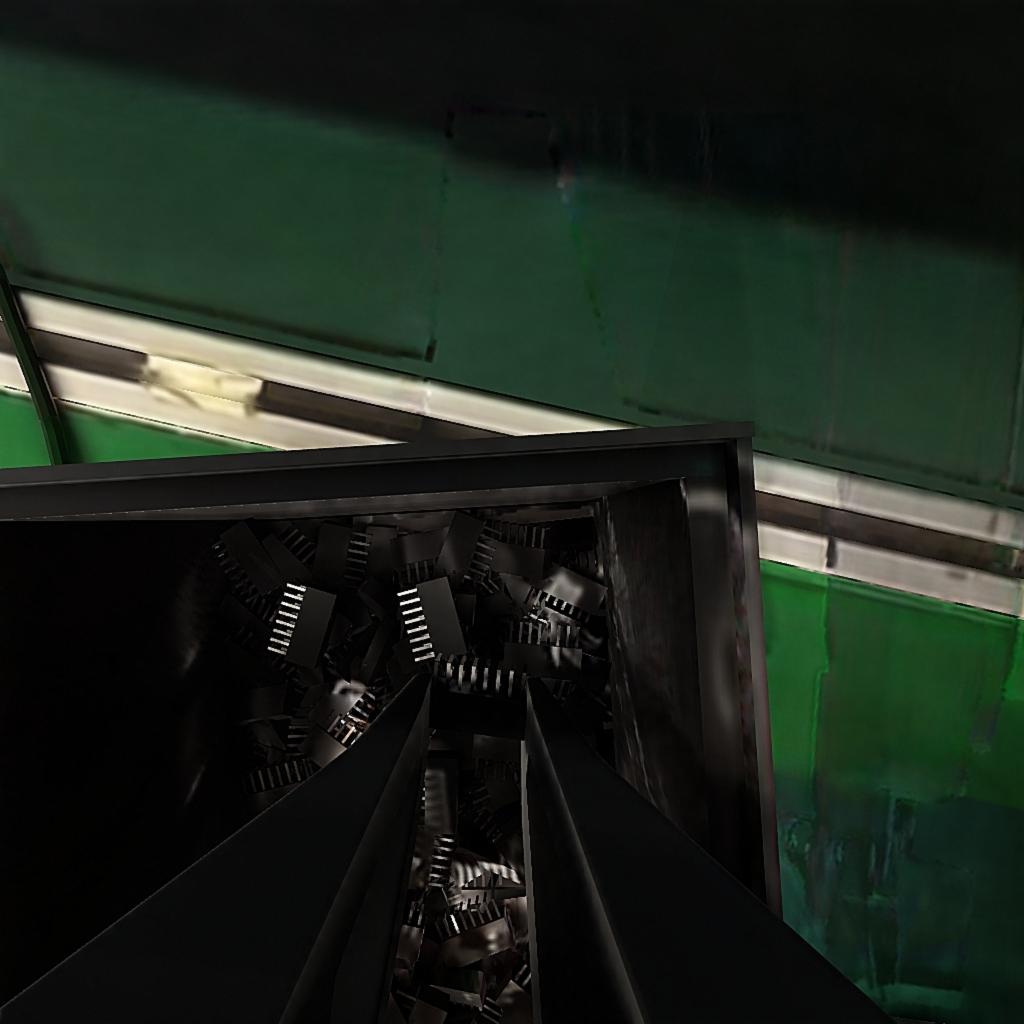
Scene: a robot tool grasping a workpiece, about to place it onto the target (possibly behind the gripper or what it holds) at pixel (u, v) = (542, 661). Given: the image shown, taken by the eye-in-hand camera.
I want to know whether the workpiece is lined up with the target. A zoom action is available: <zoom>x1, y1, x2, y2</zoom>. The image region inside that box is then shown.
<zoom>390, 520, 660, 790</zoom>
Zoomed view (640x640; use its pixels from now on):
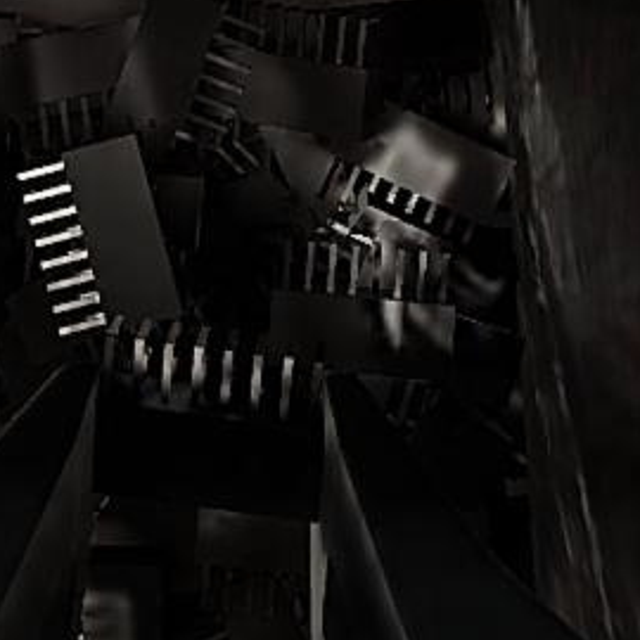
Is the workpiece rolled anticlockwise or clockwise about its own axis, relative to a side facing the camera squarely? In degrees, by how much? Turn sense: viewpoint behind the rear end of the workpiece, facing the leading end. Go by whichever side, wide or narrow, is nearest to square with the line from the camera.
Anticlockwise, 11°
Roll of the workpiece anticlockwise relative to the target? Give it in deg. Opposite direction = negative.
-1
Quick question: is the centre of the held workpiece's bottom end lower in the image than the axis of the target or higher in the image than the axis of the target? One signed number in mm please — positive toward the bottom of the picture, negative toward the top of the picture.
-2.3
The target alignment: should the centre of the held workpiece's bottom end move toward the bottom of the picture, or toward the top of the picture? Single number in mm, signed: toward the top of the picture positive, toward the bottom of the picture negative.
-2.3
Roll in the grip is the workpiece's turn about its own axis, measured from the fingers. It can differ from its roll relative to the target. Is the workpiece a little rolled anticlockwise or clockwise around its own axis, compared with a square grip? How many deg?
Clockwise, 1°
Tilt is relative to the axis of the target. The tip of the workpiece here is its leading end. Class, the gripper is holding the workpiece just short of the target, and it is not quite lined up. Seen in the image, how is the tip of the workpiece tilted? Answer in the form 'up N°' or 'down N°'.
up 10°
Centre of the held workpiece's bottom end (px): [214, 402]
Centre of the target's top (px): [360, 335]
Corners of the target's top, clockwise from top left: [271, 288], [456, 305], [450, 383], [265, 366]
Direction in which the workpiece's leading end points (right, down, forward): [0.09, -0.17, 0.98]
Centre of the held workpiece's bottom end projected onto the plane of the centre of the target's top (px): [236, 314]
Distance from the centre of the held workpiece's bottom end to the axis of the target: 14.1 mm
